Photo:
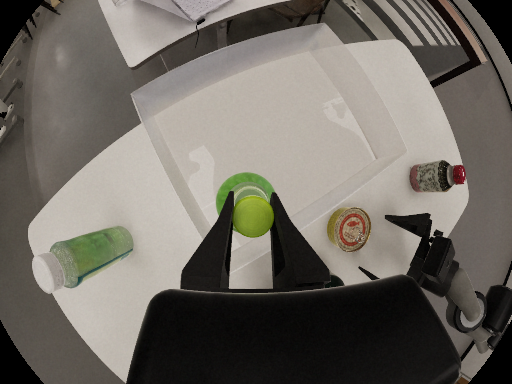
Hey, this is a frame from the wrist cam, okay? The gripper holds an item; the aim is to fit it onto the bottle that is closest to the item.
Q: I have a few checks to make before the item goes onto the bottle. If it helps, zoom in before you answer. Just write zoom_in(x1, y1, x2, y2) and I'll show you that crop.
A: zoom_in(210, 160, 310, 260)
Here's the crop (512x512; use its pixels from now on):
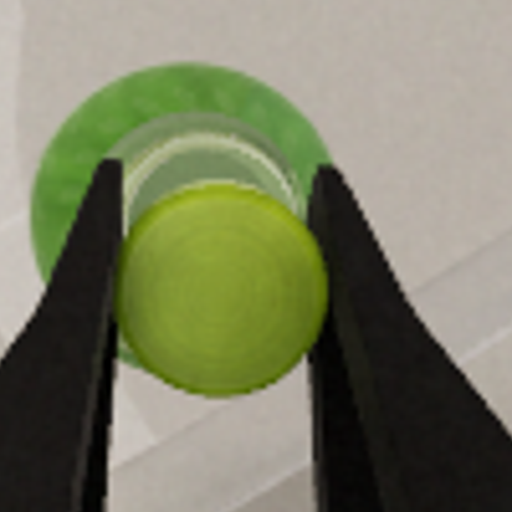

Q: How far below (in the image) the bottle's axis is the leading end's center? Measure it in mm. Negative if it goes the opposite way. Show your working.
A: Leading end at (217, 283), bottle at (212, 232)
Gap along the axis ≈ 3.5 mm
Pushed straight on, it lands at (214, 281)
Its miss has a component of 48.9 px down in the image
Scale that way ≈ 6.68 px/mm
Offset = 48.9 / 6.68 = 7.3 mm
Answer: 7.3

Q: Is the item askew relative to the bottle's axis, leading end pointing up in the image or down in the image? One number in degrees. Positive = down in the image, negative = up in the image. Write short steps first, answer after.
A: Leading end at (217, 283)
10 mm back along its center line: (220, 292)
If it were straight, that would be at (224, 291)
The difference has a component of 1.6 px down in the image
At about 7.28 px/mm, that's 1.6 / 7.28 = 0.2 mm
Its tail end leans asin(0.2 / 10) = 1° that way, so its leading end points up in the image
Answer: -1

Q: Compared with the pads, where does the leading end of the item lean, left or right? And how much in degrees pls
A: Right, 1°
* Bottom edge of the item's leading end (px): (217, 384)
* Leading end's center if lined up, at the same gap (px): (214, 233)
